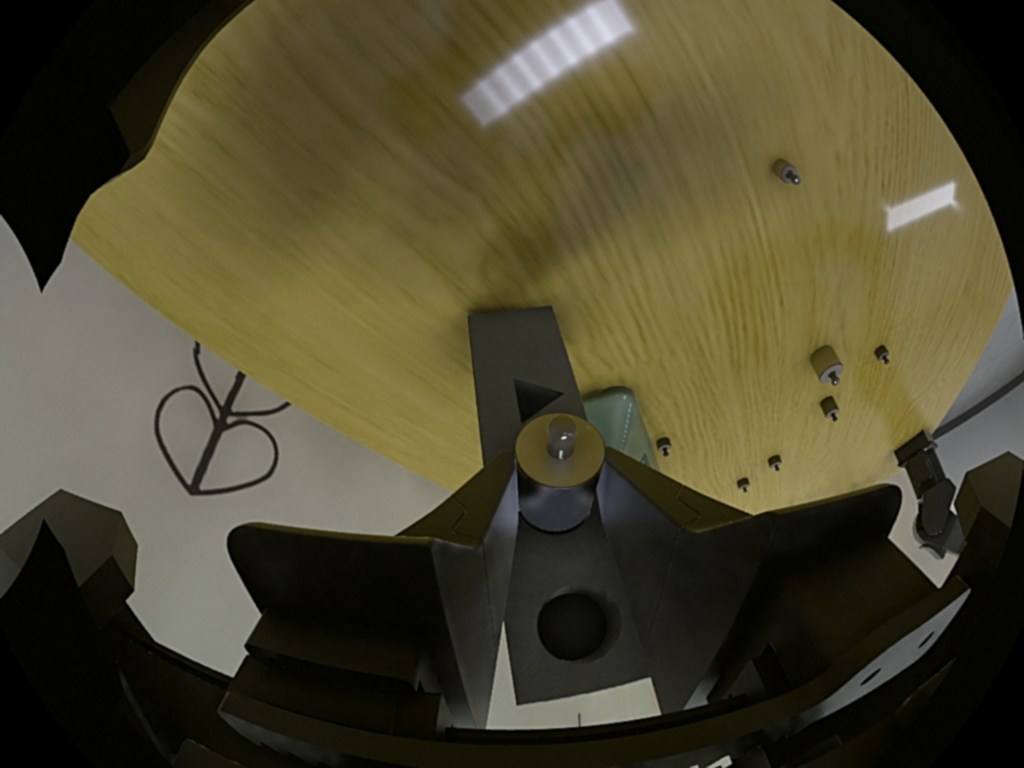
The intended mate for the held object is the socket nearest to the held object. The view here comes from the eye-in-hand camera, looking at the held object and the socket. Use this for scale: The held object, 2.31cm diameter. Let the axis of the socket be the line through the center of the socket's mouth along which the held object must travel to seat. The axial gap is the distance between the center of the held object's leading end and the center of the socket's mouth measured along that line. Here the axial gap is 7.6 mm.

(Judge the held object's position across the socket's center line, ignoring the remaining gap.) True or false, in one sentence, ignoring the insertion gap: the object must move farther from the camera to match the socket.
True, it must move farther from the camera.
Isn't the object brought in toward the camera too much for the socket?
Yes
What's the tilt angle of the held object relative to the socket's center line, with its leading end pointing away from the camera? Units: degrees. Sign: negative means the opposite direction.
-5
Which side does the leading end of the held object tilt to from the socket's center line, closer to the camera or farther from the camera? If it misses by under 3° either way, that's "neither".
closer
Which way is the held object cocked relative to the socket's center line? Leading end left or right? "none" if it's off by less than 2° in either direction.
none
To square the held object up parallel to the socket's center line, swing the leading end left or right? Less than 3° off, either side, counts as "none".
none
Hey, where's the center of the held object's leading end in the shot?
(554, 496)
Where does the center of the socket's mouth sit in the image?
(554, 498)
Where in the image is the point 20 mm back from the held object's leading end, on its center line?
(558, 462)
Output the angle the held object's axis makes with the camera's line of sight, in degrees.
27
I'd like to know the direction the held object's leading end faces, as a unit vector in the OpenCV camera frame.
[0.04, 0.69, 0.72]
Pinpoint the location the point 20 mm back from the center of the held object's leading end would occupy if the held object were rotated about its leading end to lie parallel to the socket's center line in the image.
(559, 468)
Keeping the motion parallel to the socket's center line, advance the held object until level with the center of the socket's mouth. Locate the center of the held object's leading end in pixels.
(553, 505)
